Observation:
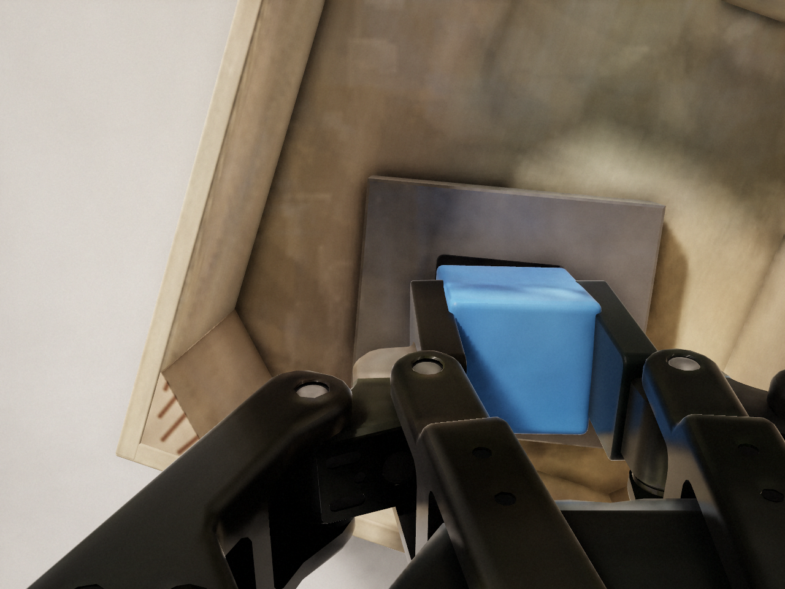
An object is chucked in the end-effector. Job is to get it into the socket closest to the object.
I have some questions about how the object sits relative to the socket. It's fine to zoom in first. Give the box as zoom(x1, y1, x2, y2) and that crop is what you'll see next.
zoom(380, 180, 620, 420)
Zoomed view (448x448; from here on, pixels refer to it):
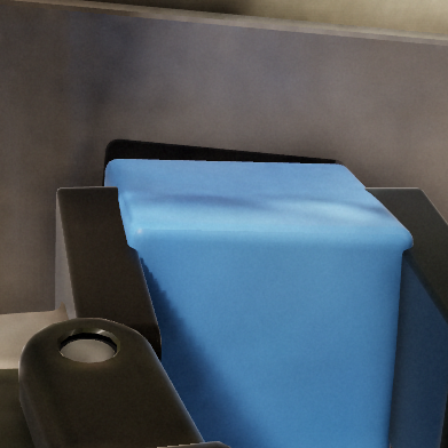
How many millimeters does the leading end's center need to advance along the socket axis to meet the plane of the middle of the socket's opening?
Can't tell exactly when looking along the axis: roughly 0 to 10 mm. A look from the side would help.
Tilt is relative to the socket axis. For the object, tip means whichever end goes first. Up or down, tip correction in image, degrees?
Down 4.7°
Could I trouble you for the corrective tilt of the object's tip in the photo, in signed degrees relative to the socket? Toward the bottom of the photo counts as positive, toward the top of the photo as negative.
+4.7°
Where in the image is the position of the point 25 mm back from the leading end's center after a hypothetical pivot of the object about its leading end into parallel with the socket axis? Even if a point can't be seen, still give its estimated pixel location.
(235, 323)
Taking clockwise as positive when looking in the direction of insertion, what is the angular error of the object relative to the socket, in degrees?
-3.0°
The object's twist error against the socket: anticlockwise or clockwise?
The twist error is anticlockwise.
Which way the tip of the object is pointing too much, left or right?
It points too much to the left.
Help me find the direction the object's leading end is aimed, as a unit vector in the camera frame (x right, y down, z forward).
[-0.04, -0.28, 0.96]
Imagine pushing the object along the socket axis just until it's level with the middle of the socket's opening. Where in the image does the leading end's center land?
(215, 257)
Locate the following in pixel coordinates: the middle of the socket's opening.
(214, 260)
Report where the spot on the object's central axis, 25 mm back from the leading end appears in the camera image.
(256, 341)
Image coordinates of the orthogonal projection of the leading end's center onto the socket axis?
(217, 270)
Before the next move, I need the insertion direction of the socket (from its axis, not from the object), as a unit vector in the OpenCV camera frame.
[0.06, -0.20, 0.98]
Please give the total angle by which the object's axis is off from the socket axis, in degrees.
7.2 deg
